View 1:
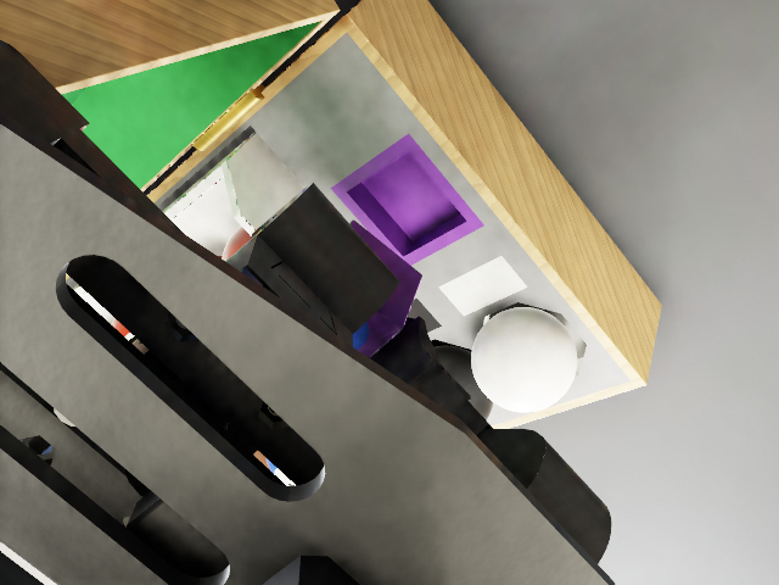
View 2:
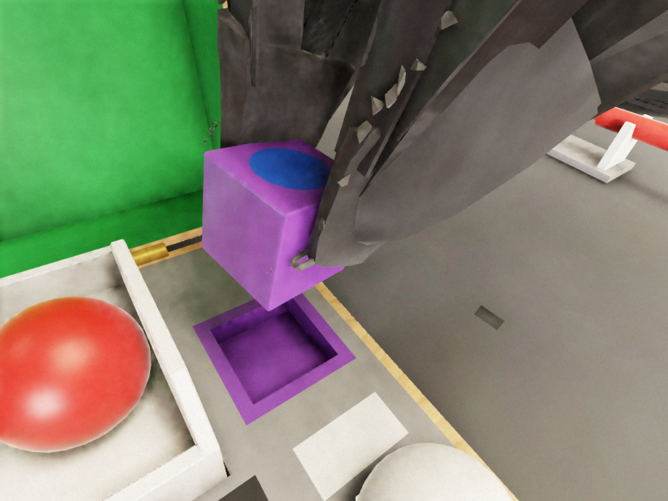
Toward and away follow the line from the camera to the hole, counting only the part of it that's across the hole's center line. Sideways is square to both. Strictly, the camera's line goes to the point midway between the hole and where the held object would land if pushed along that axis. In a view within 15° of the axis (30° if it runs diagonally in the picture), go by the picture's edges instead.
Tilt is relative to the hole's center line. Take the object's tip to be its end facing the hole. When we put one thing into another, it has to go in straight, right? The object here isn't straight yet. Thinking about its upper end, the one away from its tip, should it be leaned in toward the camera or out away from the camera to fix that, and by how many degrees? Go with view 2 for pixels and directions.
In toward the camera, 3 degrees.
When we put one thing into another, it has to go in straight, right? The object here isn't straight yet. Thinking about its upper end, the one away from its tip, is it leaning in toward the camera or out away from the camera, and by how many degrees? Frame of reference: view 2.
Out away from the camera, 3 degrees.
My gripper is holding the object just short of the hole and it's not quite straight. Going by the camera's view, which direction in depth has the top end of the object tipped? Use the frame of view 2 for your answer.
Away from the camera
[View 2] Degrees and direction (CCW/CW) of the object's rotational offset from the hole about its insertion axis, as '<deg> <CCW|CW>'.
11 CCW
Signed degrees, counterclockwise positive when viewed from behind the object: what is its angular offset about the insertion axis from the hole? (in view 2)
+11
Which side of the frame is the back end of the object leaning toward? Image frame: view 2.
Right
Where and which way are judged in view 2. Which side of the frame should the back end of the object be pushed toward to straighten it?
Left
